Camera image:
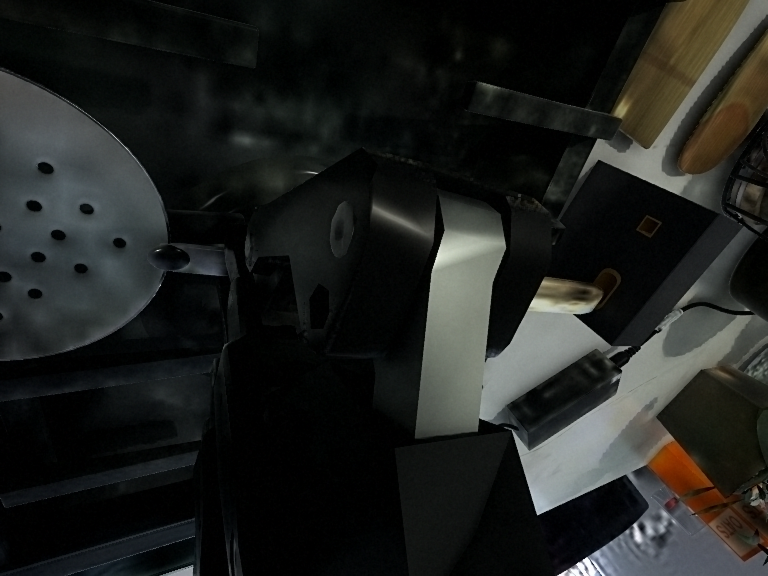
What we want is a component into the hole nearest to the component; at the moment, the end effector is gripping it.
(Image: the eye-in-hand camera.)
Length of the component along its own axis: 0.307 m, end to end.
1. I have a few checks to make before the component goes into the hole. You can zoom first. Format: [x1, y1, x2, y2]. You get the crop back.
[540, 250, 640, 350]
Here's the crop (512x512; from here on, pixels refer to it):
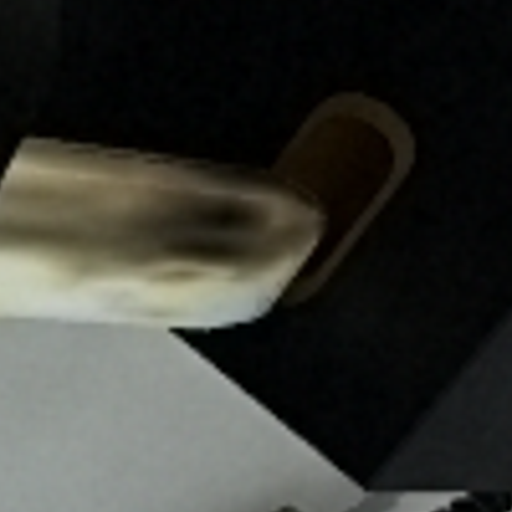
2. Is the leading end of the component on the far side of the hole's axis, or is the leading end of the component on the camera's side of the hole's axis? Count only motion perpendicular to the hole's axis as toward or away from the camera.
Far side
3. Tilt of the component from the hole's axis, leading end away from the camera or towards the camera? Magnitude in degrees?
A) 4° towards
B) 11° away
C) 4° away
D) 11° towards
A
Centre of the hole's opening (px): (315, 199)
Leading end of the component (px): (279, 254)
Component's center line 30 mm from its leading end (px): (111, 235)
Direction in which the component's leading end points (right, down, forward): [0.86, 0.08, 0.51]
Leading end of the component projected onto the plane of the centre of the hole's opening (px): (284, 255)
